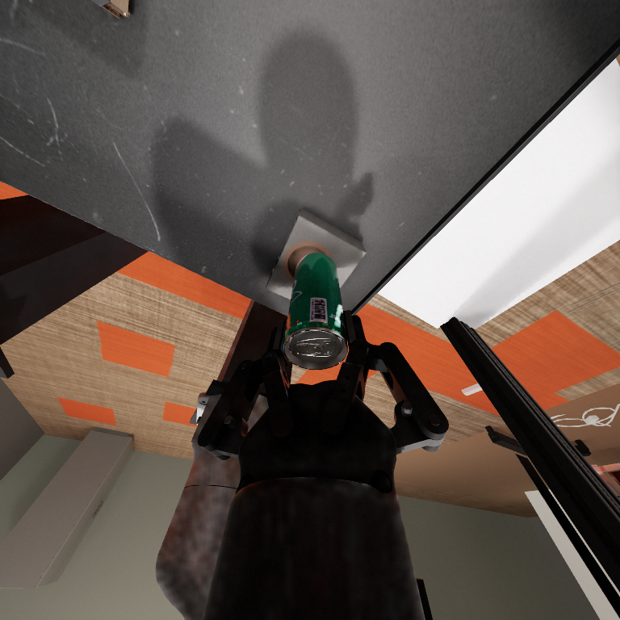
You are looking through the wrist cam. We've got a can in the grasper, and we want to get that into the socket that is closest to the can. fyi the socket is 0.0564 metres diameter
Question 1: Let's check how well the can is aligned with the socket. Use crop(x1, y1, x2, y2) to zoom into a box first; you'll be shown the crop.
crop(230, 230, 390, 390)
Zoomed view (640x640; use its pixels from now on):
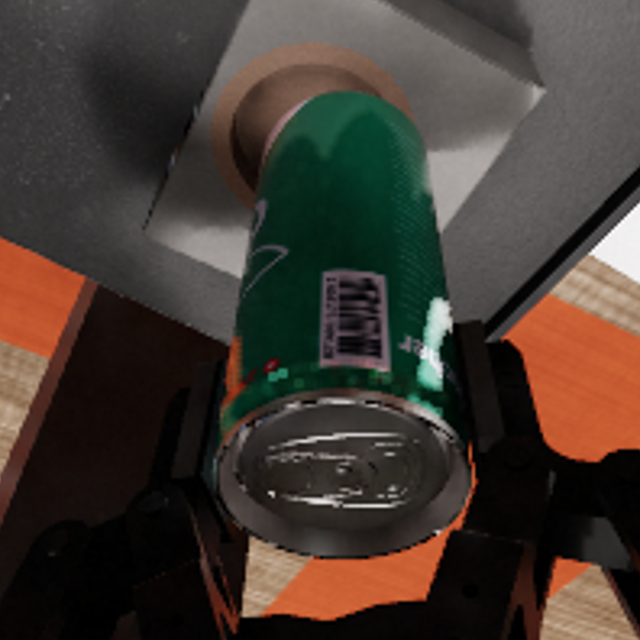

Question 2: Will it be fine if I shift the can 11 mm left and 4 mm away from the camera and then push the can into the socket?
Yes. It's already straight, so go ahead.
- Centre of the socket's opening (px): (313, 144)
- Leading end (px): (344, 156)
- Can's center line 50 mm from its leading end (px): (343, 247)
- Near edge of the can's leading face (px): (349, 88)
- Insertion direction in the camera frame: [0.03, -0.63, 0.78]
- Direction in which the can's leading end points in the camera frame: [0.03, -0.65, 0.76]
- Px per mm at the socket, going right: 3.0
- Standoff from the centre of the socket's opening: 15 mm
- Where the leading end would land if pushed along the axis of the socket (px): (345, 135)
